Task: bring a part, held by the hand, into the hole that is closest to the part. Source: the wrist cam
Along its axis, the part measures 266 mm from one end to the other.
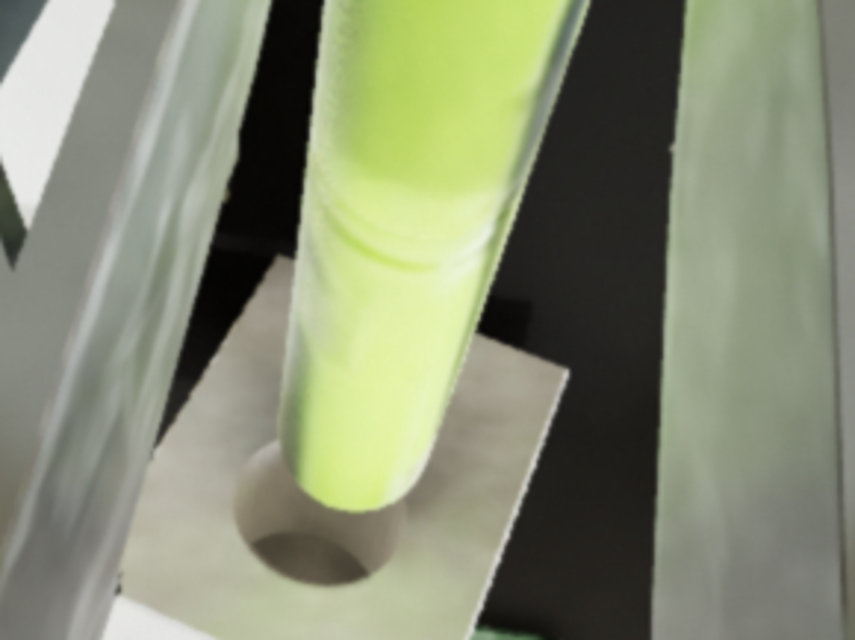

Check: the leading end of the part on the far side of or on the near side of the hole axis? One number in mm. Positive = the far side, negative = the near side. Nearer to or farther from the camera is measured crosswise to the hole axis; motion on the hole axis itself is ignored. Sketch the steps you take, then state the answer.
Leading end at (354,440), hole at (319,506)
Gap along the axis ≈ 6.0 mm
Pushed straight in, it lands at (348,468)
Its miss has a component of 43.8 px to the far side
Scale that way ≈ 6.81 px/mm
Offset = 43.8 / 6.81 = 6.4 mm
So: 6.4
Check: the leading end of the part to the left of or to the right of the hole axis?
right
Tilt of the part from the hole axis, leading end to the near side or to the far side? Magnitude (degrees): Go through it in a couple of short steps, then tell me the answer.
If it were straight, the part would be seen about 36° from end-on
It's seen about 21° from end-on
Its rear end leans 36 - 21 = 15° to the near side, so its leading end points to the far side
So: far side, 15°
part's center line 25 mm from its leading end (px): (374,359)
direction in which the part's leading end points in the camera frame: [-0.10, 0.55, 0.83]
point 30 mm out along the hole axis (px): (353,353)
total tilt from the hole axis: 15°
